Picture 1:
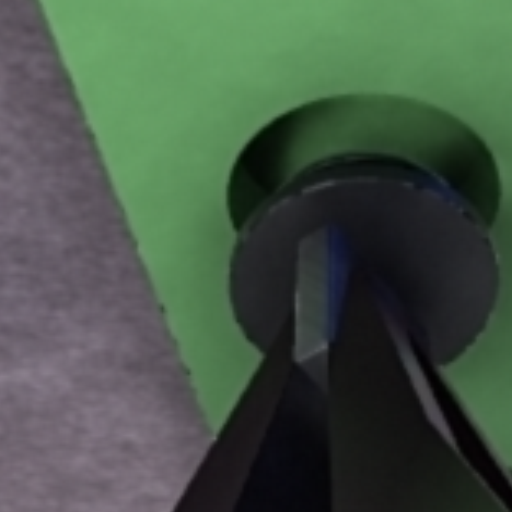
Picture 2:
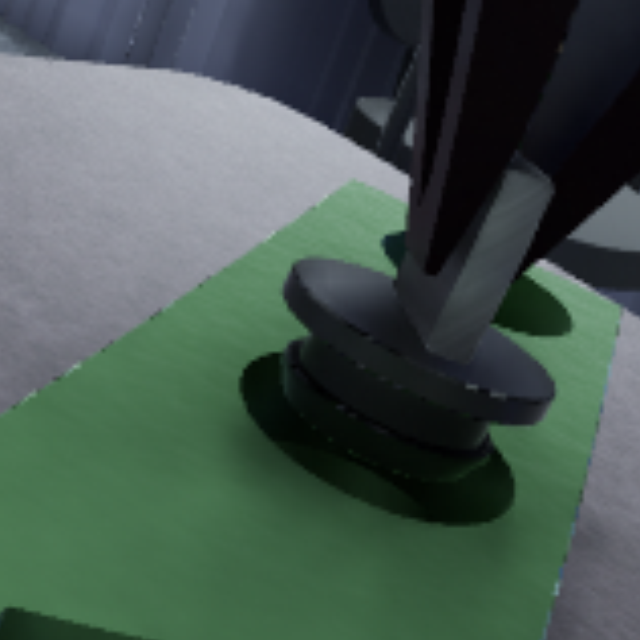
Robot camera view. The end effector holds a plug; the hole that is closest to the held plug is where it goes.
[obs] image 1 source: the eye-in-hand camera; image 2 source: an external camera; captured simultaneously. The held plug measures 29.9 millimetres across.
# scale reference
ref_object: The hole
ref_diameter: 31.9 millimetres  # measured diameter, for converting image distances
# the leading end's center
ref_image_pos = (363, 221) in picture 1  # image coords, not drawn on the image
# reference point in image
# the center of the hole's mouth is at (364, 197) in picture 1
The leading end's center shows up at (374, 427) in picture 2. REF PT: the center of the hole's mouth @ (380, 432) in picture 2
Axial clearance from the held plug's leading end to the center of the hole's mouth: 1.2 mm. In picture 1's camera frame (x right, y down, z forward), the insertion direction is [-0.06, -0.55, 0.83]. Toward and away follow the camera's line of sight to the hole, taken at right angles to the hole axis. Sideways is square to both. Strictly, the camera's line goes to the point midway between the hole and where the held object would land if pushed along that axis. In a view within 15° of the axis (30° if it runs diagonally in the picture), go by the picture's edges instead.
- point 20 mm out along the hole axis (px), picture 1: (368, 328)
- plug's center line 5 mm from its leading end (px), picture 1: (363, 248)
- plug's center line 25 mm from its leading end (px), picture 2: (484, 207)
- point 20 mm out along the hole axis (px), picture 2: (461, 263)
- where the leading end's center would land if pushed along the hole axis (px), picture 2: (368, 437)
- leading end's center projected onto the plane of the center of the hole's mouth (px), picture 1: (363, 213)

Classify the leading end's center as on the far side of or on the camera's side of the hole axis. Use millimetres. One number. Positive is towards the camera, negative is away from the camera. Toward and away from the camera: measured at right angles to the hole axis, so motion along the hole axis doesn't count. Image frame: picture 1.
-2.6

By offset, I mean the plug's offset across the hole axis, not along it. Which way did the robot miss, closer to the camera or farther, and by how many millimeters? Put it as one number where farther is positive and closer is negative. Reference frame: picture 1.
+2.6 mm

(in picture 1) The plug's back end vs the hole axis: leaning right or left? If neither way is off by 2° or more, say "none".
none

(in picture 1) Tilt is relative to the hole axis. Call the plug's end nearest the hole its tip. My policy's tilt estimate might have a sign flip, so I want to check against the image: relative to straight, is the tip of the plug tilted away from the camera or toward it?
The tip is tilted away from the camera.

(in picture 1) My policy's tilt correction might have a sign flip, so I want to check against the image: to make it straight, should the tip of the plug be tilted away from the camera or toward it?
The tip should be tilted toward the camera.

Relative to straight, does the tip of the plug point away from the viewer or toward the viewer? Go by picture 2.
toward
